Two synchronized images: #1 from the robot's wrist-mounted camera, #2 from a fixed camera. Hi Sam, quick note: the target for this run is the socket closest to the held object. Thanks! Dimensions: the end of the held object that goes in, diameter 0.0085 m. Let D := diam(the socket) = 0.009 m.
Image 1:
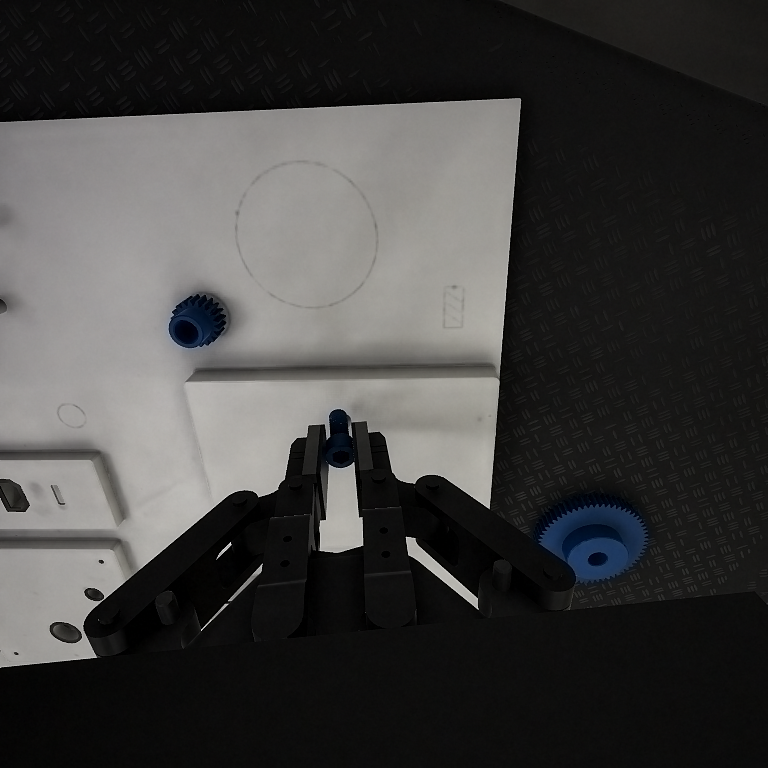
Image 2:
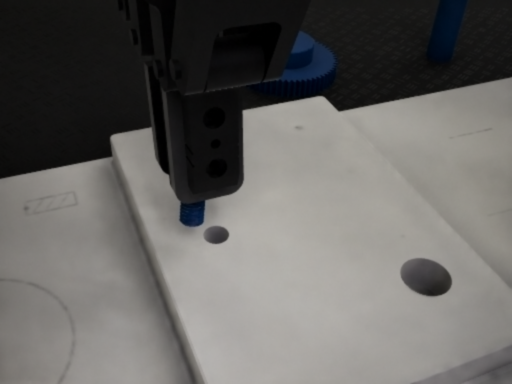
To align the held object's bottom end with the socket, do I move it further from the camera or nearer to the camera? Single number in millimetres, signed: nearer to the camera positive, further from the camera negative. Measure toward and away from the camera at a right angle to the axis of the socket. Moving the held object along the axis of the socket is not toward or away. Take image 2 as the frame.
-2.8
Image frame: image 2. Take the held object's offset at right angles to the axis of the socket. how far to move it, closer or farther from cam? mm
farther, 2.8 mm
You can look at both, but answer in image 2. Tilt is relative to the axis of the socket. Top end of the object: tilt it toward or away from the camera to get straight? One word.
toward
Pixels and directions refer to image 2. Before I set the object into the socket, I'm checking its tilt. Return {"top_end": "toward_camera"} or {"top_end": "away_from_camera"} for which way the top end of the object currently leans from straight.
{"top_end": "away_from_camera"}
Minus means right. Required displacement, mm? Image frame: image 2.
-8.3 mm
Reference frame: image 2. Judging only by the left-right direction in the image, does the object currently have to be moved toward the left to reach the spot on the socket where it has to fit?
No
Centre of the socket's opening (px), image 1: [342, 421]
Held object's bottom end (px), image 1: [337, 415]
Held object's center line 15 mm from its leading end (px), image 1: [339, 436]
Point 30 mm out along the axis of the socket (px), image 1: [333, 456]
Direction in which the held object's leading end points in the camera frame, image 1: [-0.12, -0.55, 0.83]
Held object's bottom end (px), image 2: [191, 220]
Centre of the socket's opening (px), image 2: [216, 234]
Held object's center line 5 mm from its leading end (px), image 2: [192, 208]
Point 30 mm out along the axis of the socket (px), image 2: [215, 167]
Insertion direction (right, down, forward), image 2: [-0.04, 0.77, 0.64]
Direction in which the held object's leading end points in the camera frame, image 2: [-0.09, 0.88, 0.47]
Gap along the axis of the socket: 9.5 mm
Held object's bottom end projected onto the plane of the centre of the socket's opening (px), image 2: [192, 240]
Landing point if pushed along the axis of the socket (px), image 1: [340, 405]
